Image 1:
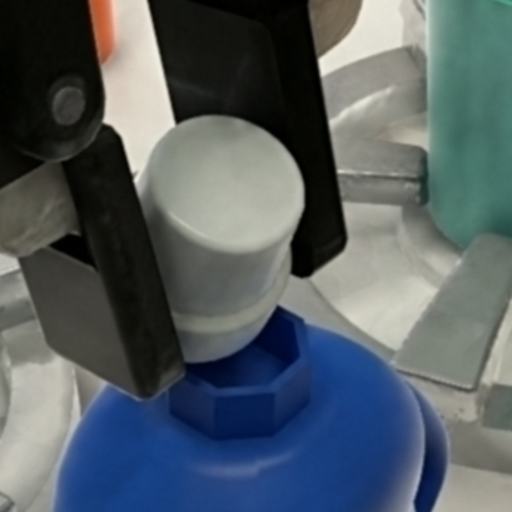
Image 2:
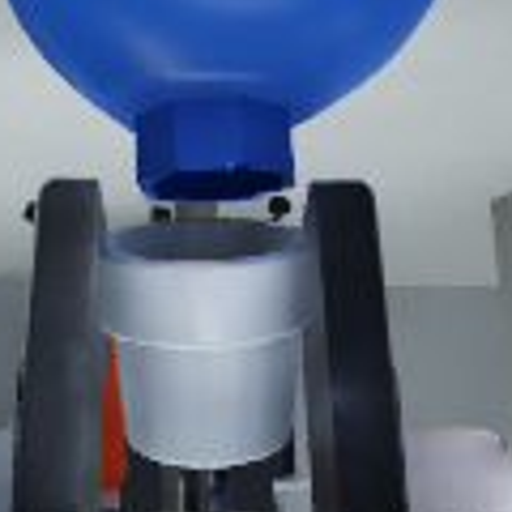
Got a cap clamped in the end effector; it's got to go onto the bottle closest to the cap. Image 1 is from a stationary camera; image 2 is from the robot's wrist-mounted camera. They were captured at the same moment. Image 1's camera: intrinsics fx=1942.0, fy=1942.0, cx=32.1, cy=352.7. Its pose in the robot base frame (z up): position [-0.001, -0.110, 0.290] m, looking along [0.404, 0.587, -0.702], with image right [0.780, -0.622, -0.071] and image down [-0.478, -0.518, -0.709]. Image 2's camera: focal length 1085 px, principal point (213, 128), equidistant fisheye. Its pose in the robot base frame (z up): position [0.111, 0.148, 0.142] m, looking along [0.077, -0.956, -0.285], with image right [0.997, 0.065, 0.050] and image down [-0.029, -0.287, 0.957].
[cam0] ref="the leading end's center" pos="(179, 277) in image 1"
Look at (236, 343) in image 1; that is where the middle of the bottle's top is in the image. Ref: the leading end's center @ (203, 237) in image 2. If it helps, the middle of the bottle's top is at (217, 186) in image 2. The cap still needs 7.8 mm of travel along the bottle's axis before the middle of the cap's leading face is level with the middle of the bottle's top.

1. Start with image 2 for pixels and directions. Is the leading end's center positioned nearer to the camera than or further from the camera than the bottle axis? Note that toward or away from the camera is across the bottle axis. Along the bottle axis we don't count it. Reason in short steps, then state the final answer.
Image 2: leading end at (203, 237), bottle at (217, 186)
Image 1: leading end at (179, 277), bottle at (236, 343)
Let g be the gap along the axis, d the offset away from image 2's camera, and s the offset to the right in image 2
s ≈ -1.9 mm
In image 2 it looks 5.6 mm out along the axis: 0.97 g + 0.23 d = 5.6
In image 1 it looks -7.4 mm across the axis (right is positive): 0.73 d + 0.68 s = -7.4
Solving: g = 7.8 mm, d = -8.4 mm
So: nearer

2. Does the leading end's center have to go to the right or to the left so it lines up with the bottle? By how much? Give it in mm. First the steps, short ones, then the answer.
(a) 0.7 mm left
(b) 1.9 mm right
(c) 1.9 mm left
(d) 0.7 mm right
Leading end at (203, 237), bottle at (217, 186)
Gap along the axis ≈ 7.8 mm
Pushed straight on, it lands at (200, 169)
Its miss has a component of 16.4 px to the left
Scale that way ≈ 8.65 px/mm
Offset = 16.4 / 8.65 = 1.9 mm
So: b

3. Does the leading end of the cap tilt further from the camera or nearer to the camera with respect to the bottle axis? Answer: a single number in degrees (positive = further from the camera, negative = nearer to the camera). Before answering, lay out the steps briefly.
If it were straight, the cap would be seen about 79° from end-on
It's seen about 102° from end-on
Its rear end leans 102 - 79 = 23° further from the camera, so its leading end points nearer to the camera
So: -23
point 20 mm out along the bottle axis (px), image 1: (236, 227)
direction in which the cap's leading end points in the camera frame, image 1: [-0.19, 0.46, 0.87]
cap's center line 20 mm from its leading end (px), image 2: (209, 407)
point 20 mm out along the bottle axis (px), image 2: (226, 353)
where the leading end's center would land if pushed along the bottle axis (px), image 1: (180, 321)

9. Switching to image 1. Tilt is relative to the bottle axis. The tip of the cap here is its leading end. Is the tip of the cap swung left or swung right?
It's swung left.

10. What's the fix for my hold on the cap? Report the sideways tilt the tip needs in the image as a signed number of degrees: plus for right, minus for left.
16°
